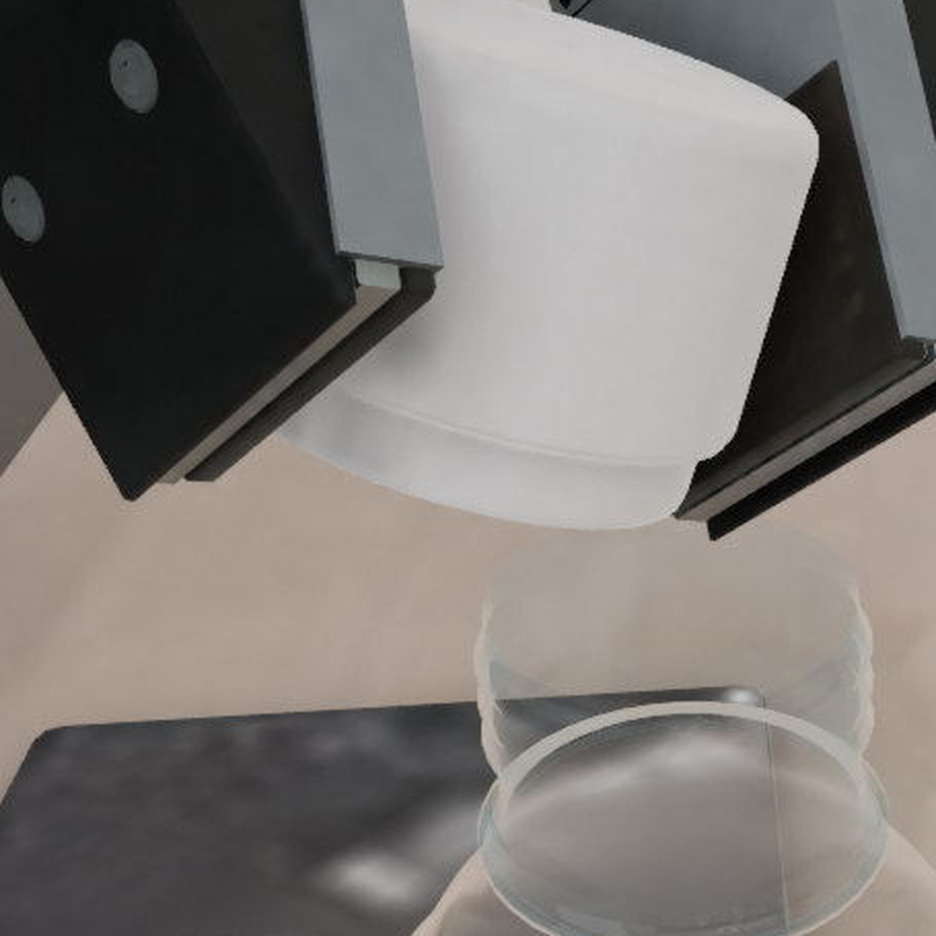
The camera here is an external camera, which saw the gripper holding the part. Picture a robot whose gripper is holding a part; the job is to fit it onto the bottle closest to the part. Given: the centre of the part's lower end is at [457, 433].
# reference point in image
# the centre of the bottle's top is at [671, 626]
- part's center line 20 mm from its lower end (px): [546, 120]
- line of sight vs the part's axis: 74°
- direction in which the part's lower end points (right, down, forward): [-0.28, 0.90, 0.32]
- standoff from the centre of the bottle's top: 18.3 mm
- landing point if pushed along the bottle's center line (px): [482, 684]

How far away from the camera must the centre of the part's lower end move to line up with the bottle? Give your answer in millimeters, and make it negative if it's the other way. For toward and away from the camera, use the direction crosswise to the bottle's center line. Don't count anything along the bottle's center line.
5.5

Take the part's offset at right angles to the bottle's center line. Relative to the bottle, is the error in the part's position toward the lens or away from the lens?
Toward the lens

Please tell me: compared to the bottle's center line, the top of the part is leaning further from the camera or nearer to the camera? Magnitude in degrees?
further, 10°

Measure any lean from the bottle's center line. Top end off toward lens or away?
away

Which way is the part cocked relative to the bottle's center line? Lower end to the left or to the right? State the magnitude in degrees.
left, 20°

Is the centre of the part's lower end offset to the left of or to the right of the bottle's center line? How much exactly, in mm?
left, 12.8 mm

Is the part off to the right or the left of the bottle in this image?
The left
